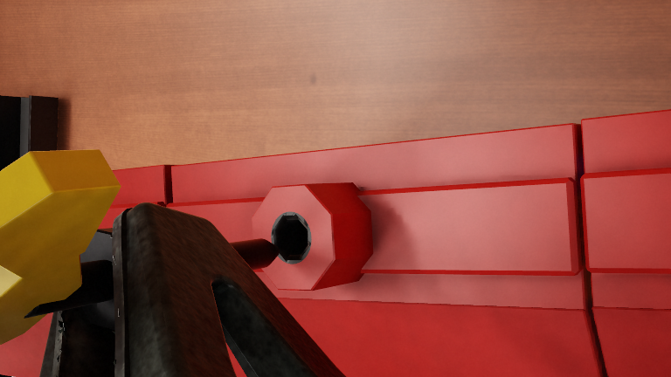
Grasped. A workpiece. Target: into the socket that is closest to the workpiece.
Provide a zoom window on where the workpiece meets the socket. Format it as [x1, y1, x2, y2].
[180, 180, 310, 310]
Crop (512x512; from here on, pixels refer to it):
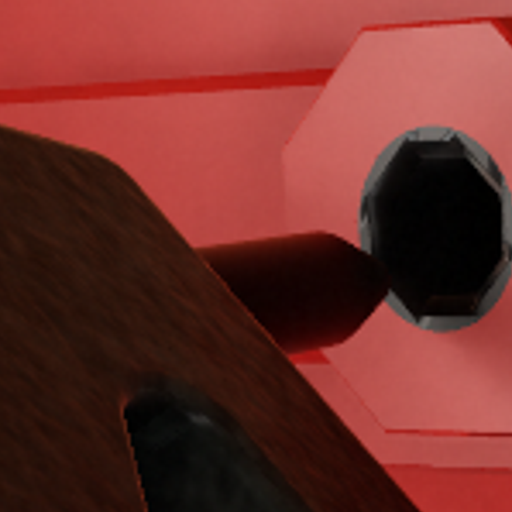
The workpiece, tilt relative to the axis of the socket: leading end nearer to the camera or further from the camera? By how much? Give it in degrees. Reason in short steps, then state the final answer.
If it were straight, the workpiece would be seen about 41° from end-on
It's seen about 27° from end-on
Its tail end leans 41 - 27 = 14° nearer to the camera, so its leading end points further from the camera
=> 14° further
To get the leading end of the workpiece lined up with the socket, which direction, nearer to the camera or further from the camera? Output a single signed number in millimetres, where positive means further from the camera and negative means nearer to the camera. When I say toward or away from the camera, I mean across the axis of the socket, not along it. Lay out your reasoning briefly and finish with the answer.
Leading end at (372, 280), socket at (436, 229)
Gap along the axis ≈ 1.9 mm
Pushed straight in, it lands at (395, 277)
Its miss has a component of 46.1 px further from the camera
Scale that way ≈ 14.29 px/mm
Offset = 46.1 / 14.29 = 3.2 mm
=> -3.2
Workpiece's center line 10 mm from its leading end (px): (281, 296)
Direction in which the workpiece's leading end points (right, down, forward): [0.38, 0.00, 0.92]
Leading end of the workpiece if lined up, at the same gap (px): (412, 231)
